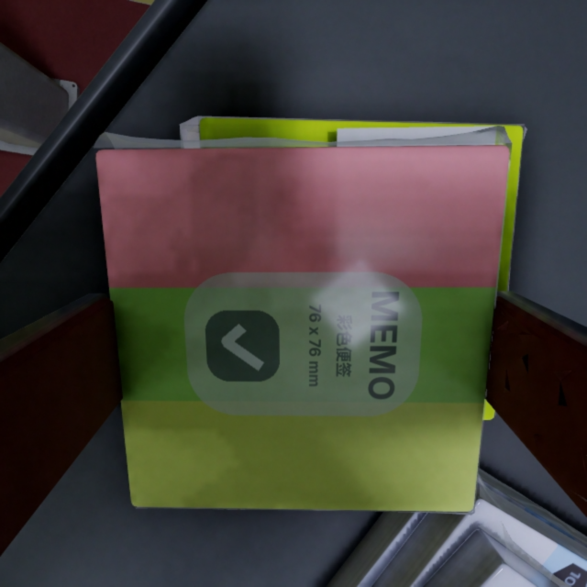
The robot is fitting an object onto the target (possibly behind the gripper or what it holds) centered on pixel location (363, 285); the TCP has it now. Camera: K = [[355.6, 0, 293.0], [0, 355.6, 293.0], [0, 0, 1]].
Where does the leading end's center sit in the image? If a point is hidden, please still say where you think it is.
(303, 334)
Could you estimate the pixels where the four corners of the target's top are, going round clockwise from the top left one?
(193, 113), (529, 122), (498, 421), (209, 437)
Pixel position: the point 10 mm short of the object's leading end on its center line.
(303, 349)
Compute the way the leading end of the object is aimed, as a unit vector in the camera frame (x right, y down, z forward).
[0.03, -0.18, 0.98]
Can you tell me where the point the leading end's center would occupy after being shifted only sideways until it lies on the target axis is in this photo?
(371, 289)
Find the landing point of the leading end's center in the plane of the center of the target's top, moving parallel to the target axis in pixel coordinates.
(300, 327)
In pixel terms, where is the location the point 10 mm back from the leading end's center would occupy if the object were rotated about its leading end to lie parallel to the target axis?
(309, 348)
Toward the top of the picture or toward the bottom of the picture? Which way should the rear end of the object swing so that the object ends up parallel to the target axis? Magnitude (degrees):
1 degree up
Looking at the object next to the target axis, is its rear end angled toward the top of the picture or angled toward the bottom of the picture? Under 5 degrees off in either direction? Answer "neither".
neither
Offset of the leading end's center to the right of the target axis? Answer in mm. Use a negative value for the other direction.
-16
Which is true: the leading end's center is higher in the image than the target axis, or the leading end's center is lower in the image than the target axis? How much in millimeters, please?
11 mm lower
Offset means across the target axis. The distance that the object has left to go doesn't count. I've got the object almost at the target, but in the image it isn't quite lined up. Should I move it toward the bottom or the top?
top
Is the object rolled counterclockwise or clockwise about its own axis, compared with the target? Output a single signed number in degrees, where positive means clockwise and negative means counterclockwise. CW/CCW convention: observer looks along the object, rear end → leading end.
0
